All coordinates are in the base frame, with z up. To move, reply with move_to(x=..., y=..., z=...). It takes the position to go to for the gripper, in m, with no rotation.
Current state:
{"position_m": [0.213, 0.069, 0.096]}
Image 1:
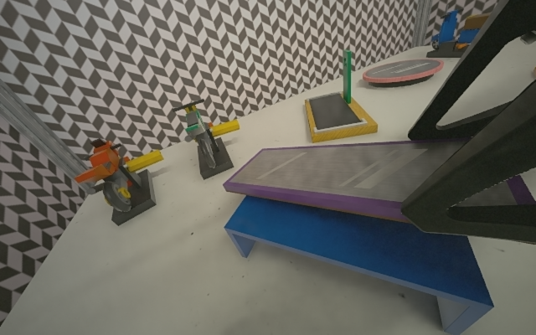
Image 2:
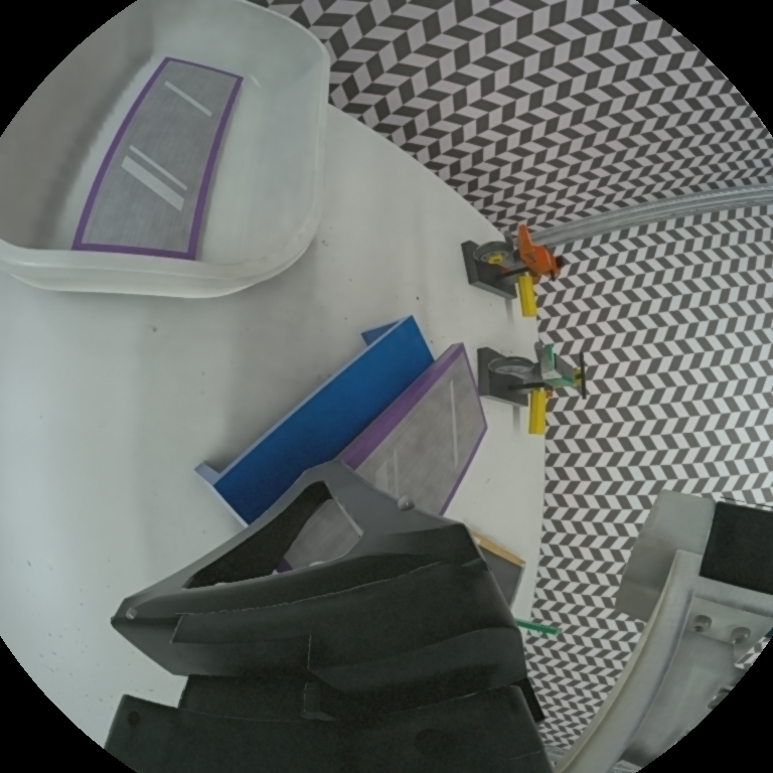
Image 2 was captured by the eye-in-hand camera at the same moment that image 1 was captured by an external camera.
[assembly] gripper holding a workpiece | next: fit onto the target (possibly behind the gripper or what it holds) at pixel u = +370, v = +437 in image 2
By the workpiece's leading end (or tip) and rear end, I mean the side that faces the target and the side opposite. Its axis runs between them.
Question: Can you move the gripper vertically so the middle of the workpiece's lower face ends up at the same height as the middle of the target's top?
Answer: move_to(x=0.213, y=0.069, z=0.081)
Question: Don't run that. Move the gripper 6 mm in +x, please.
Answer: move_to(x=0.219, y=0.069, z=0.096)
